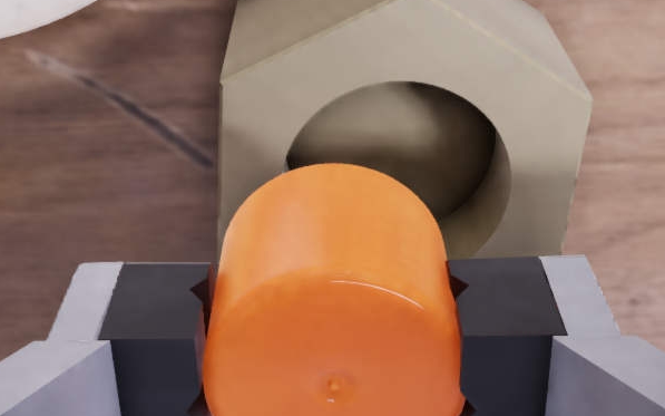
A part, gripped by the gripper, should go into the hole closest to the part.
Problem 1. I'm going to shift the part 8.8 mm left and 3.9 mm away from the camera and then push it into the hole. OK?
Not yet. That move goes the wrong way. Swing the part's back end 2° away from the camera, pivoting on its leading end. Move the part 8.8 mm right and 3.9 mm away from the camera. Then push it straight in.

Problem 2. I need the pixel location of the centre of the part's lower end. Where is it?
(332, 264)

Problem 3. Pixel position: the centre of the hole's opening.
(395, 187)

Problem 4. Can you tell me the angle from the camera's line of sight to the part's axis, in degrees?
30

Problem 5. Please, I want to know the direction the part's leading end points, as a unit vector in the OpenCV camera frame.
[0.06, -0.46, 0.89]

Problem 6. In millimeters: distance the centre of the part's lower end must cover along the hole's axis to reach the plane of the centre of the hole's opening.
25.4 mm

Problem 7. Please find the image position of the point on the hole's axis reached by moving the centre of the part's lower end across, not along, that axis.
(408, 286)

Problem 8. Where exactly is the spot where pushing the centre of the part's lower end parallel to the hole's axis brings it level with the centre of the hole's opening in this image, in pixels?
(330, 168)
